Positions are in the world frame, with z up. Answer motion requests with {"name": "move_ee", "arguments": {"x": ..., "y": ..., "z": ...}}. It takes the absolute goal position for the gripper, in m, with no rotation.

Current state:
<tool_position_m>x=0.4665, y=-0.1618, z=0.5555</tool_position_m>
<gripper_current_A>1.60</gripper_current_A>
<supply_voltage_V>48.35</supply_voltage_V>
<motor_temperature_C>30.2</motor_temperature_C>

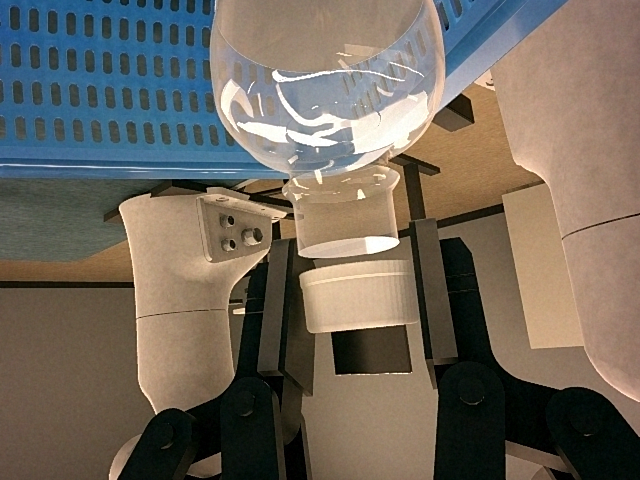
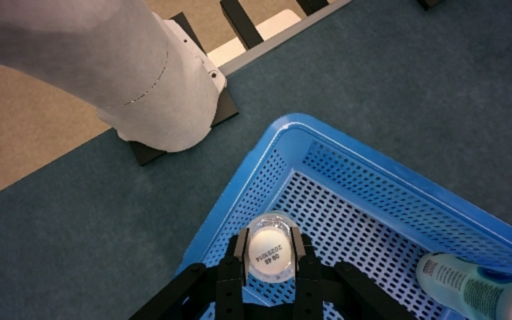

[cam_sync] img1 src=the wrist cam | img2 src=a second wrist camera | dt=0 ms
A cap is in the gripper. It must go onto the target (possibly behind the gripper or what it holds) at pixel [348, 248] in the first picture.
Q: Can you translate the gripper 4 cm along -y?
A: {"name": "move_ee", "arguments": {"x": 0.4665, "y": -0.2018, "z": 0.5555}}
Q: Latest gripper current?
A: 1.60 A
